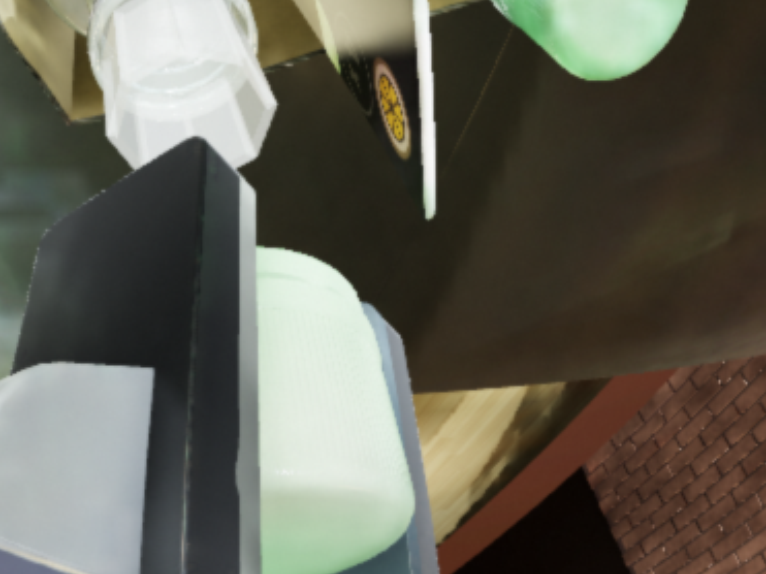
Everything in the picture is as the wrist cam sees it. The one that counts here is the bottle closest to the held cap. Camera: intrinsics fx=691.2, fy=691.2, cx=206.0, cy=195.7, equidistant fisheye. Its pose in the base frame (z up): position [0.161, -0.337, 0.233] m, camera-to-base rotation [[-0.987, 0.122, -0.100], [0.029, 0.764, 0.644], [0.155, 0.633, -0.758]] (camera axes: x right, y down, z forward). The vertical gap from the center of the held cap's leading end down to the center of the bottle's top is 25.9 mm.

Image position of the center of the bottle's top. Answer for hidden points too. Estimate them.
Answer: (192, 120)

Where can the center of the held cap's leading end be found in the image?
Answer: (239, 335)

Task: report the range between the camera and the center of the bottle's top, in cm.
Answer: 8.3 cm

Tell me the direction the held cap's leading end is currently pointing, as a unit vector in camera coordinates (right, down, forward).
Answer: [-0.07, -0.63, 0.77]

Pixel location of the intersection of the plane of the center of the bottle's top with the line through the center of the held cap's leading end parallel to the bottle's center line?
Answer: (200, 176)

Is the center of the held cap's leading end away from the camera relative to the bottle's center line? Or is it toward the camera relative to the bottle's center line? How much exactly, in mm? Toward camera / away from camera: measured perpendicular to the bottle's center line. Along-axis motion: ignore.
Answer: 8.8 mm away

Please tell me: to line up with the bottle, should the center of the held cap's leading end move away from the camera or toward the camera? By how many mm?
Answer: 8.8 mm toward

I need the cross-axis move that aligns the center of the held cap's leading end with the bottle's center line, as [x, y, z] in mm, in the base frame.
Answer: [0.7, -8.8, 0.0]

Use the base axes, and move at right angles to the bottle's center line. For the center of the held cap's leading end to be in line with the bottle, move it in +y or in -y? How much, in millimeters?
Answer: 8.8 mm -y

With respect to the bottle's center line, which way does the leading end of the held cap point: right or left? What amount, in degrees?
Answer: 5° right

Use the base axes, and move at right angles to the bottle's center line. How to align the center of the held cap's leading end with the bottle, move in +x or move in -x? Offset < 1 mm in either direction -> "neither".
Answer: neither

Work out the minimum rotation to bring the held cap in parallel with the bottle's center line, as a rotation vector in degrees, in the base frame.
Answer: [-1, -5, 0]
